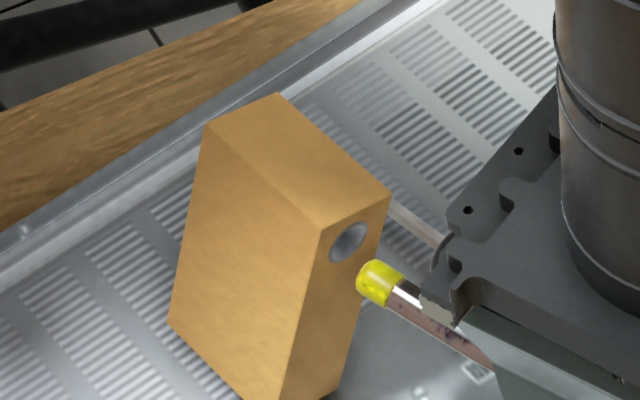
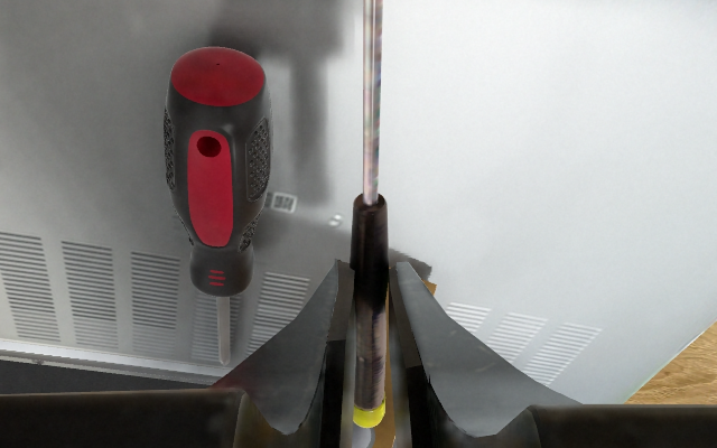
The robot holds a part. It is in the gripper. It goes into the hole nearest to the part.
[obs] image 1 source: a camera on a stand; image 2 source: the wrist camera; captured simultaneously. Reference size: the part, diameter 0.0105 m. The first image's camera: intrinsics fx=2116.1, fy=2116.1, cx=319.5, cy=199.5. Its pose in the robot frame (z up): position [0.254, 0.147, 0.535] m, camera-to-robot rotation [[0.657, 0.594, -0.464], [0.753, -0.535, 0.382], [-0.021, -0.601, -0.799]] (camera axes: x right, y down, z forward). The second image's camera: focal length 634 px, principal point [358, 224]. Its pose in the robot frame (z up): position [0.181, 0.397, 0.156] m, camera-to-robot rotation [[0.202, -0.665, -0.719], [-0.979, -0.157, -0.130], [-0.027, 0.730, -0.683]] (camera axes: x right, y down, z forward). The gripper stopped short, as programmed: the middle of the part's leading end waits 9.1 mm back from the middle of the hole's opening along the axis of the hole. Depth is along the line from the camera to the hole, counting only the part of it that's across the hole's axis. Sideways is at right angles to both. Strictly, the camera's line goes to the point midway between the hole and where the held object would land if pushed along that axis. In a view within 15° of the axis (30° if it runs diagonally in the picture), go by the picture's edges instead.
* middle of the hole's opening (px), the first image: [348, 242]
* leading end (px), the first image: [363, 272]
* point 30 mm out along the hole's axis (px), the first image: [423, 311]
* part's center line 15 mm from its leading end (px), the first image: [409, 301]
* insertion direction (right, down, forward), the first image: [-0.66, -0.59, 0.46]
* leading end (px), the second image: [367, 414]
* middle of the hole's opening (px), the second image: [352, 433]
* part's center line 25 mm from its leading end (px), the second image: [367, 368]
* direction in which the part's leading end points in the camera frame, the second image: [0.00, 0.70, 0.71]
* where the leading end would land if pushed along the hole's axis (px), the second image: [360, 427]
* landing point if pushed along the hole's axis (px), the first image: [341, 252]

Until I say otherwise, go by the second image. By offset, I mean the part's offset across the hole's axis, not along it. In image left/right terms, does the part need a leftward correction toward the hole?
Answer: Yes

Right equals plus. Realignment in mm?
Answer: -1.5 mm

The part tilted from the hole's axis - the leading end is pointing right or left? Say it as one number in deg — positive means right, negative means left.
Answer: 12

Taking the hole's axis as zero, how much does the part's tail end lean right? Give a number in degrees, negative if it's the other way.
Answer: -12

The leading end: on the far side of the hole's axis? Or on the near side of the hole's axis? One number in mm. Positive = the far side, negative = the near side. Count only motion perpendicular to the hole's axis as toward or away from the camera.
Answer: 3.1

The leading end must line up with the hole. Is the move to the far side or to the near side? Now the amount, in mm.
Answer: near side, 3.1 mm
